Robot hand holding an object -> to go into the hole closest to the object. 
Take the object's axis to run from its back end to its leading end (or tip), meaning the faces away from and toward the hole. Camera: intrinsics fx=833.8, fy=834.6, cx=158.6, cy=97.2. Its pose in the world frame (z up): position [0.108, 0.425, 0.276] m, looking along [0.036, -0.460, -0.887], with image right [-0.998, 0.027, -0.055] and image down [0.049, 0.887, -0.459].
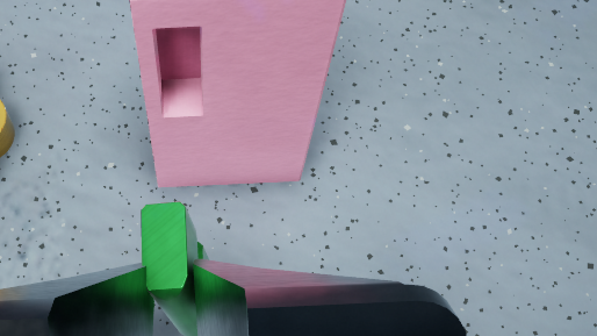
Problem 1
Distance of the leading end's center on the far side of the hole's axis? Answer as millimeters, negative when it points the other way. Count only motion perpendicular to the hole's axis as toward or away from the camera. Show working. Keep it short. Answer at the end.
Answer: Leading end at x=179, y=234, hole at x=180, y=76
Gap along the axis ≈ 43.3 mm
Pushed straight in, it lands at x=172, y=78
Its miss has a component of 2.0 px farther from the camera
Scale that way ≈ 1.8 px/mm
Offset = 2.0 / 1.8 = 1.1 mm
Answer: 1.1
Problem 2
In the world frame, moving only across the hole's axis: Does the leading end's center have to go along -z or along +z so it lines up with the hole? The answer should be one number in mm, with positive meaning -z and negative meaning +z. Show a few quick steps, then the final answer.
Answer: Move right ≈ 1.9 mm, along [-1.00, 0.00, -0.02]
Move farther from the camera ≈ -1.1 mm, along [0.02, 0.00, -1.00]
z: 1.9 × -0.02 + -1.1 × -1.0 = 1.1 mm
Answer: -1.1
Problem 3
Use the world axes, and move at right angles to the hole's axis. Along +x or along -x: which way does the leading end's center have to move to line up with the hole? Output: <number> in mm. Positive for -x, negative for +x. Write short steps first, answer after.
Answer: Move right ≈ 1.9 mm, along [-1.00, 0.00, -0.02]
Move farther from the camera ≈ -1.1 mm, along [0.02, 0.00, -1.00]
x: 1.9 × -1.0 + -1.1 × 0.02 = -1.9 mm
Answer: 1.9
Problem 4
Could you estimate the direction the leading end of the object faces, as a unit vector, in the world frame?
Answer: [0.00, -1.00, 0.01]
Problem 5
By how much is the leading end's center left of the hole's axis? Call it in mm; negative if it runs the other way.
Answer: 1.9
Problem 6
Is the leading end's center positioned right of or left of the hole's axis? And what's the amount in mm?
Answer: left, 1.9 mm
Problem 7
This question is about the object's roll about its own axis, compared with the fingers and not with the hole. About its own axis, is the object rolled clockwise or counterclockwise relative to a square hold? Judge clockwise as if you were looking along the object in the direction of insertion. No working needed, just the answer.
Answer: counterclockwise
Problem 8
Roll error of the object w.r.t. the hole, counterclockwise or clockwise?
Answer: counterclockwise
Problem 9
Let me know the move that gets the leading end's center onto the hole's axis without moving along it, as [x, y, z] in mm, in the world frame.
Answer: [-2.0, 0.0, 1.1]
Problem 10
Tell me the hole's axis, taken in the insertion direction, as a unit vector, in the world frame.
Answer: [0.00, -1.00, 0.00]
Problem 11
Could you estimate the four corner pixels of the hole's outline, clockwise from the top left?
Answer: x=151, y=28, x=201, y=26, x=203, y=115, x=162, y=117
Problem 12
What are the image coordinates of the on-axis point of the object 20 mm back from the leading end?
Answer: x=182, y=317
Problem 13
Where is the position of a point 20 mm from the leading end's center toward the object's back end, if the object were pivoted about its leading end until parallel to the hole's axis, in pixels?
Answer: x=182, y=317
